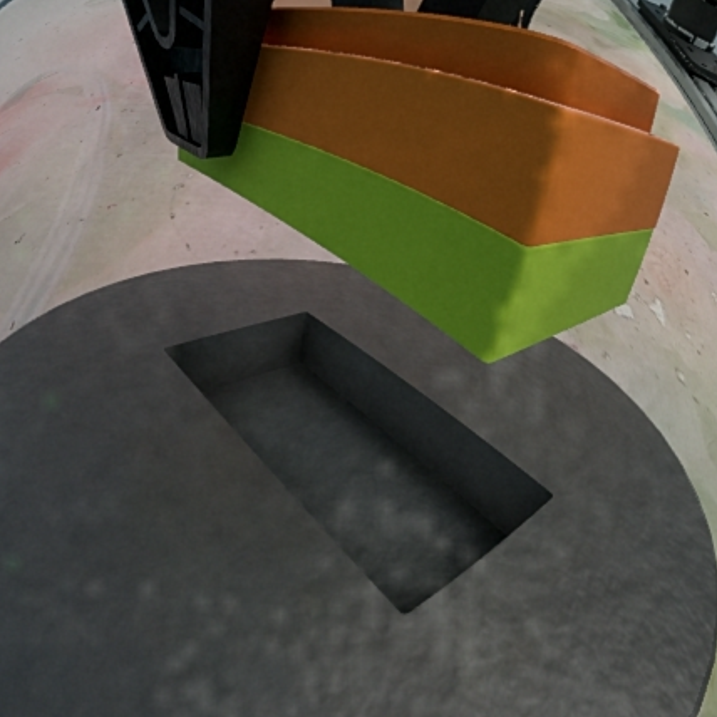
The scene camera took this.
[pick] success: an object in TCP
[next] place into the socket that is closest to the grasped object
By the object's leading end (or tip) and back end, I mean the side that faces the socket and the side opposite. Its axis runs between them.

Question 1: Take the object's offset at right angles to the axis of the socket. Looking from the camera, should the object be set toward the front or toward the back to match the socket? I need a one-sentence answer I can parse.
It should be set toward the back.
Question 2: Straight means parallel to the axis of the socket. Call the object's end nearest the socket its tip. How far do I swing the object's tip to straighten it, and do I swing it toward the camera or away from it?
4°, toward the camera
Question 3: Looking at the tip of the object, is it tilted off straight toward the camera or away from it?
Away
